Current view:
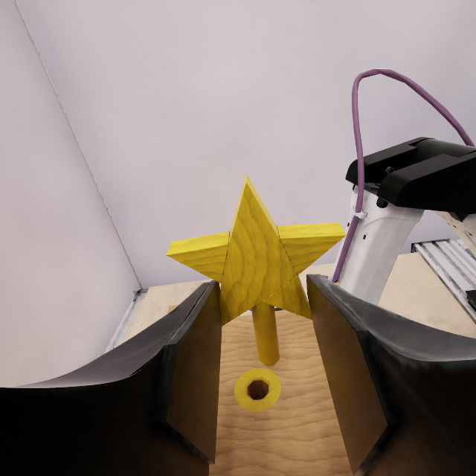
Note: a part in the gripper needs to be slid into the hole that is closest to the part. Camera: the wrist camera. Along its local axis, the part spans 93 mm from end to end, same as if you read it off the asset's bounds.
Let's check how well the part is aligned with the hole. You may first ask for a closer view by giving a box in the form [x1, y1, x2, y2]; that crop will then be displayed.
[210, 280, 350, 420]
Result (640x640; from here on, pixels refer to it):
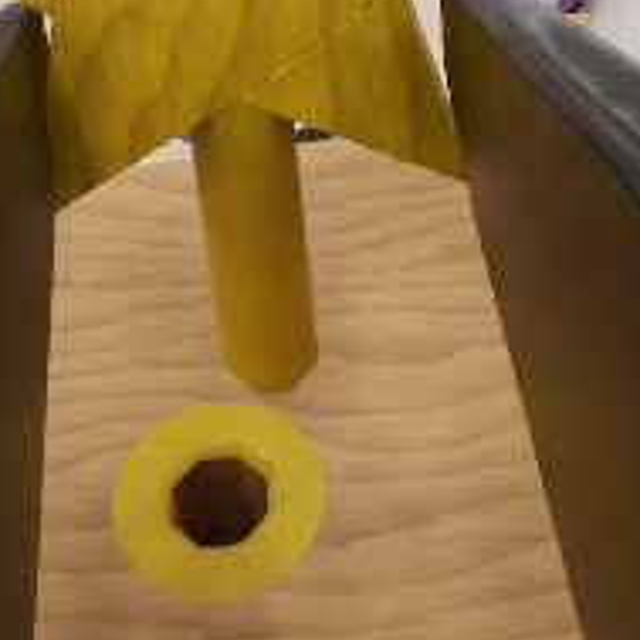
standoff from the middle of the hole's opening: 15.2 mm
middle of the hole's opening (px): (217, 494)
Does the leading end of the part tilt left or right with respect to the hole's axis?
left
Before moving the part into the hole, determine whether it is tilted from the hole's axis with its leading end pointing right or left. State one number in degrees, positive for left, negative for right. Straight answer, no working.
4
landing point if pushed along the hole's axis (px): (293, 456)
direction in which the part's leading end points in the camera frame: [0.14, 0.88, 0.46]
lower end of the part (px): (272, 365)
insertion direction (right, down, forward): [0.20, 0.86, 0.48]
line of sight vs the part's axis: 41°
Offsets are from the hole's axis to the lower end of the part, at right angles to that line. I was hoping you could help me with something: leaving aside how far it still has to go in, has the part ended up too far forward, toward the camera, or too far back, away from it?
back
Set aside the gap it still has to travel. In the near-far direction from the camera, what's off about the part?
It's too far from the camera.
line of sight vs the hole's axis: 36°
